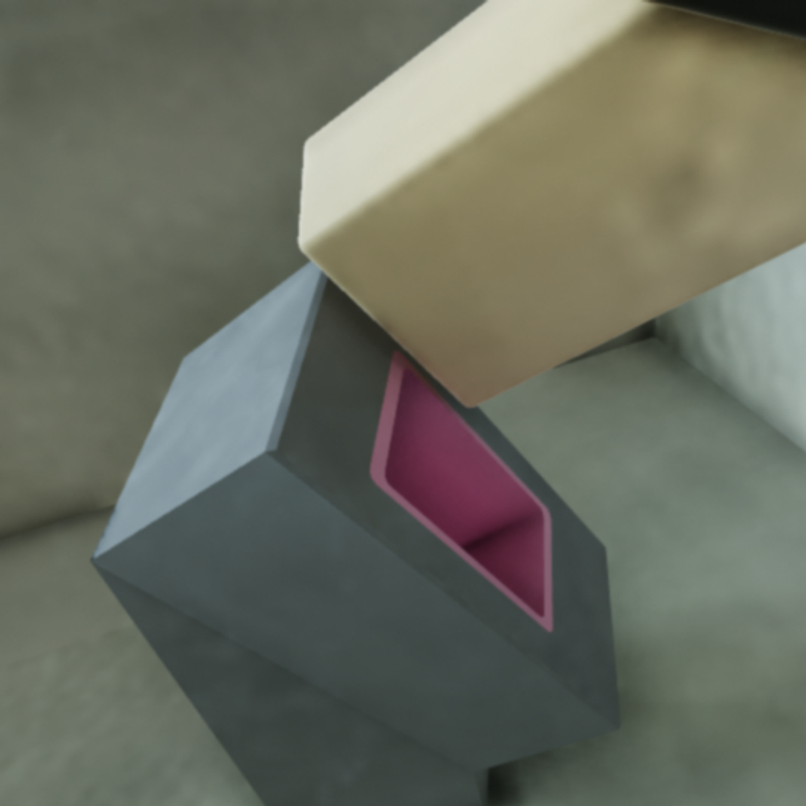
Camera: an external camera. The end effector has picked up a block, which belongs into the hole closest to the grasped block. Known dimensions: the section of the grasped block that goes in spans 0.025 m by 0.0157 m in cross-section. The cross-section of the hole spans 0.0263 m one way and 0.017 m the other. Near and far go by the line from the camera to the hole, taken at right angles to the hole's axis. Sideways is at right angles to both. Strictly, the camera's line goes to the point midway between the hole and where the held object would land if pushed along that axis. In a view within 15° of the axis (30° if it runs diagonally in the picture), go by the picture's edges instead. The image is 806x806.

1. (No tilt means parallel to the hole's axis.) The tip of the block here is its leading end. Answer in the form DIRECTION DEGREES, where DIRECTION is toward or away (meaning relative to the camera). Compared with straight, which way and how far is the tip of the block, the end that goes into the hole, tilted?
toward 2
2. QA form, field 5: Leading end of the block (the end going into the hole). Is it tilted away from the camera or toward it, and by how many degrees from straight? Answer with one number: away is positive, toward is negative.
-2°
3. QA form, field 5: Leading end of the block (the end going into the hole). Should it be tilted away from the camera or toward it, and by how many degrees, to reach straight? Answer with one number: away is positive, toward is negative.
2°
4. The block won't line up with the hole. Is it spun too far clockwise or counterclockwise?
It's spun 11° too far counterclockwise.
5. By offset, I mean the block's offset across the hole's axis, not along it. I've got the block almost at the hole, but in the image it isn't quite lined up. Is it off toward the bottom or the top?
top
